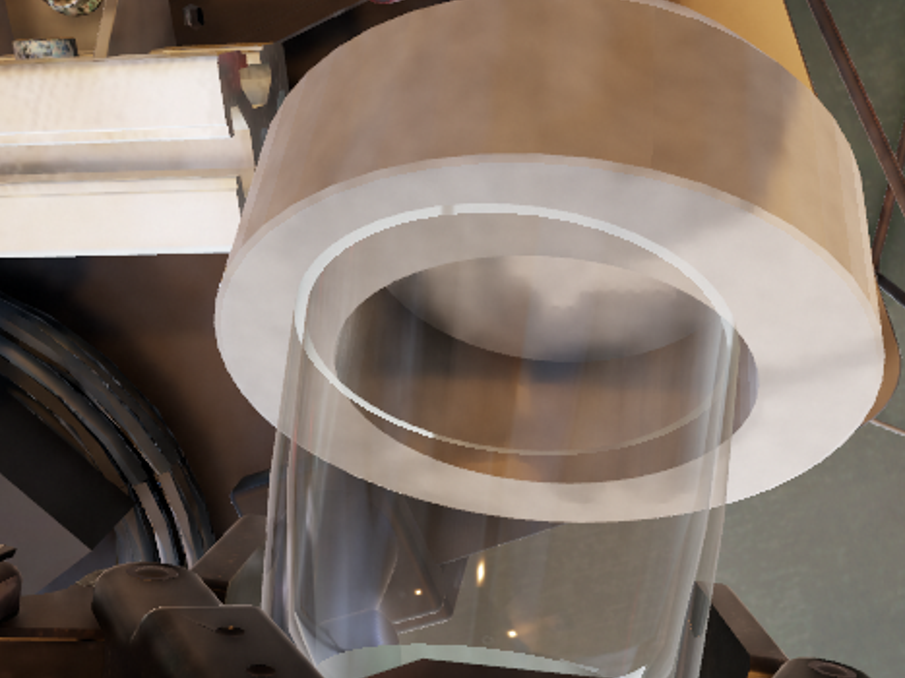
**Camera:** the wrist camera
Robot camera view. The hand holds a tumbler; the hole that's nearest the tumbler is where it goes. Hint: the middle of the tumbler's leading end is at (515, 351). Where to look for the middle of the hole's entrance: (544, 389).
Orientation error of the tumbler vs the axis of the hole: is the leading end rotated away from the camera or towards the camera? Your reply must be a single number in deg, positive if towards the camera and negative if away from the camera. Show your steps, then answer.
Leading end at (515, 351)
50 mm back along its center line: (482, 632)
If it were straight, that would be at (486, 632)
The difference has a component of 0.6 px away from the camera
At about 2.15 px/mm, that's 0.6 / 2.15 = 0.3 mm
Its tail end leans asin(0.3 / 50) = 0° that way
Answer: 0

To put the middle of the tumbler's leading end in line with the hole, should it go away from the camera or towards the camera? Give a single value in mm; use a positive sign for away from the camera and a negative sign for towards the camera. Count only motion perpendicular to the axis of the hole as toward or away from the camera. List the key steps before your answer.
Leading end at (515, 351), hole at (544, 389)
Gap along the axis ≈ 3.7 mm
Pushed straight in, it lands at (517, 334)
Its miss has a component of 51.6 px towards the camera
Scale that way ≈ 2.95 px/mm
Offset = 51.6 / 2.95 = 17.5 mm
Answer: 17.5

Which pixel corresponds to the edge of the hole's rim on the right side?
(753, 408)

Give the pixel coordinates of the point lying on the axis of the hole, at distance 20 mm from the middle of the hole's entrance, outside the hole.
(536, 483)

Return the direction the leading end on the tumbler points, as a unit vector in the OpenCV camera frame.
[0.08, -0.84, 0.54]

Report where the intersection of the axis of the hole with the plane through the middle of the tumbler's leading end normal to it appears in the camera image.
(543, 405)
